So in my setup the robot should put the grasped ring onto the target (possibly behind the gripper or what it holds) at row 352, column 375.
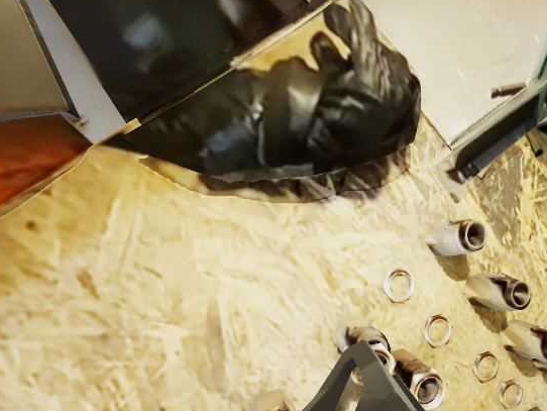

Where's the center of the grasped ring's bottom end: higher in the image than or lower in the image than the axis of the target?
lower
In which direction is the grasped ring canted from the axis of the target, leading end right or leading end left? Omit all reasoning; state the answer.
right
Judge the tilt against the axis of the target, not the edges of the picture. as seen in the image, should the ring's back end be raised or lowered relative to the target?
it should be raised.
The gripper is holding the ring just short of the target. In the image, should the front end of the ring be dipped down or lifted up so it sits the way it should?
down
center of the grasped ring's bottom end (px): (370, 364)
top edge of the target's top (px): (375, 335)
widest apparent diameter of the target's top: 35 px
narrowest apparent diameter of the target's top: 31 px
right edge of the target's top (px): (390, 350)
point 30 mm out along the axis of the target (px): (398, 370)
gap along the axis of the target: 9 mm
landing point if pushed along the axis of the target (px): (364, 359)
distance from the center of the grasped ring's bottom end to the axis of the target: 8 mm
